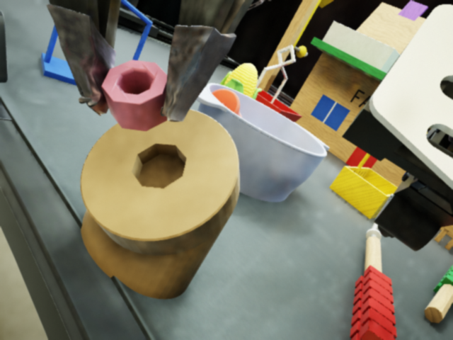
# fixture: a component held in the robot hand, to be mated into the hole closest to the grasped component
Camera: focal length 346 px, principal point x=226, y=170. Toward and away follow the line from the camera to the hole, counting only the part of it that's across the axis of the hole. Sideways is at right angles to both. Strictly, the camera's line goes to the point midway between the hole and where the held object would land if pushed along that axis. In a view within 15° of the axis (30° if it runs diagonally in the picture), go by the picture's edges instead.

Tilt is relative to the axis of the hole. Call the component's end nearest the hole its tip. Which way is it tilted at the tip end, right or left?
left

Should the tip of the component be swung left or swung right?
It should be swung right.

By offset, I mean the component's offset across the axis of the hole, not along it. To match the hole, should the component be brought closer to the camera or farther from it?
Closer

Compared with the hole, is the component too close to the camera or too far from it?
Too far

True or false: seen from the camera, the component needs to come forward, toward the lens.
True
